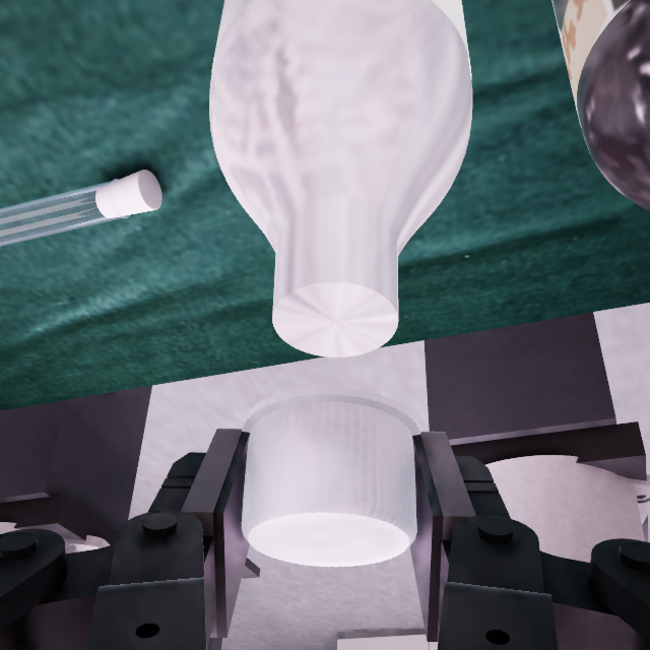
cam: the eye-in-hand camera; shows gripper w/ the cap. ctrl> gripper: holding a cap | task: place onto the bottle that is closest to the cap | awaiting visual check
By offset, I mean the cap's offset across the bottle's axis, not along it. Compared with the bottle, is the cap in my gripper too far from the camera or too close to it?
It's too far from the camera.
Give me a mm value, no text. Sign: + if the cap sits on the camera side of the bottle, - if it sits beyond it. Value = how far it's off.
-4.8
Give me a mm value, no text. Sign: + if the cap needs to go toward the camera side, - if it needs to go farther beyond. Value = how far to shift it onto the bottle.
4.8
